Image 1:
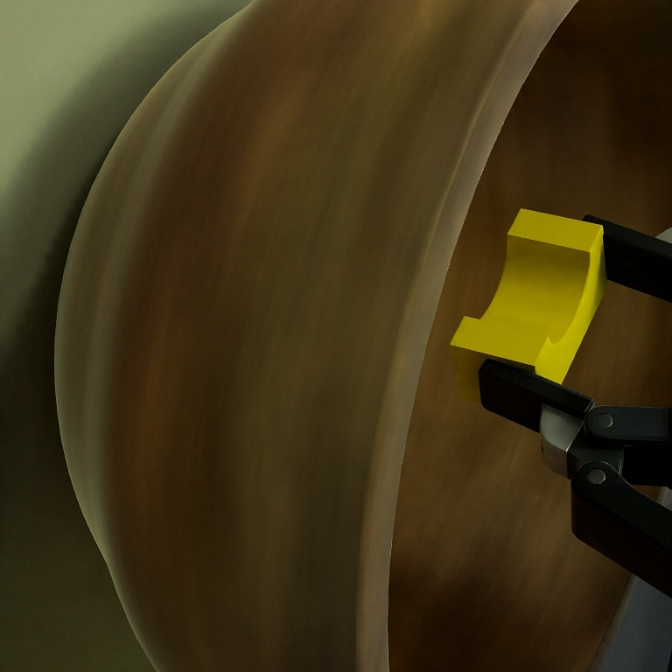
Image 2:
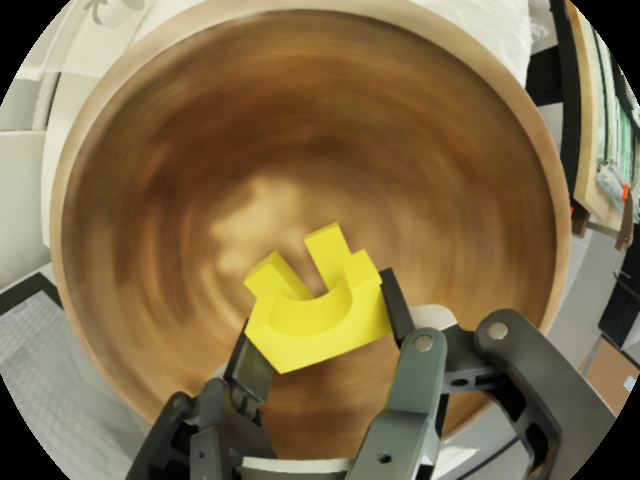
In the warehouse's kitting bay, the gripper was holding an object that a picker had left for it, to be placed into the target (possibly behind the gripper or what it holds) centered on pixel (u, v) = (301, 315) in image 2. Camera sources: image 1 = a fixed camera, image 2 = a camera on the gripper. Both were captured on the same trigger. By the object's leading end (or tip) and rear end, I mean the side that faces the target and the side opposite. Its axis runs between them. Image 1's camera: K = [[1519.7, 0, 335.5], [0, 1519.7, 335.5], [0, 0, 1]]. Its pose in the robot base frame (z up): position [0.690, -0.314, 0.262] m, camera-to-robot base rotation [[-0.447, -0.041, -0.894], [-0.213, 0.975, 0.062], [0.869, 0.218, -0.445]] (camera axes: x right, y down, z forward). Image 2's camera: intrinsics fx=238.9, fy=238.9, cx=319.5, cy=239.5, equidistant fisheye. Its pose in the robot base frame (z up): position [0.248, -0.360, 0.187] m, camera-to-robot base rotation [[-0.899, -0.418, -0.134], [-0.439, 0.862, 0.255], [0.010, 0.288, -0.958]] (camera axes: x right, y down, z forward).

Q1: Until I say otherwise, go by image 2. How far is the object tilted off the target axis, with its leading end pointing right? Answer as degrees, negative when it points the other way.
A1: -1
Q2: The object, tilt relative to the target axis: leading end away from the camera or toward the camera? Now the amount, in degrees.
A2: 1° toward
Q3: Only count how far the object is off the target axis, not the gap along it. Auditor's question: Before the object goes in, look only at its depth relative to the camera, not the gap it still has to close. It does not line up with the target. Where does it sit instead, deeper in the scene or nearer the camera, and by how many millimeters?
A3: Nearer the camera, 17 mm
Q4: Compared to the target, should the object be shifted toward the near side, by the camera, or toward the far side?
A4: Toward the far side, 17 mm.
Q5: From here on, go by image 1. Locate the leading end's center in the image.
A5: (490, 302)
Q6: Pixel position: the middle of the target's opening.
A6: (455, 356)
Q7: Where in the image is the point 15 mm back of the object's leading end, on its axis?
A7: (533, 312)
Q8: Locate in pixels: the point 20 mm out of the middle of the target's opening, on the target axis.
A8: (510, 369)
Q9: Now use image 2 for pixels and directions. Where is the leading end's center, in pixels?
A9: (321, 297)
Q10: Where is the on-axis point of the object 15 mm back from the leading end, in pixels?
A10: (322, 314)
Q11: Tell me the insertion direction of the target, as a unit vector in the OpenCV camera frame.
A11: [-0.01, -0.29, 0.96]
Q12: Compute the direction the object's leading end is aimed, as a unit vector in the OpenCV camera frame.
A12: [-0.03, -0.31, 0.95]
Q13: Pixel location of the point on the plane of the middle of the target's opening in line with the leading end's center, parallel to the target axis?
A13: (321, 290)
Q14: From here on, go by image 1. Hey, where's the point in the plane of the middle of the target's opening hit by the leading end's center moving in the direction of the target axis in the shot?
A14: (471, 298)
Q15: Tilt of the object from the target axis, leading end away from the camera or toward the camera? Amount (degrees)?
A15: 1° toward
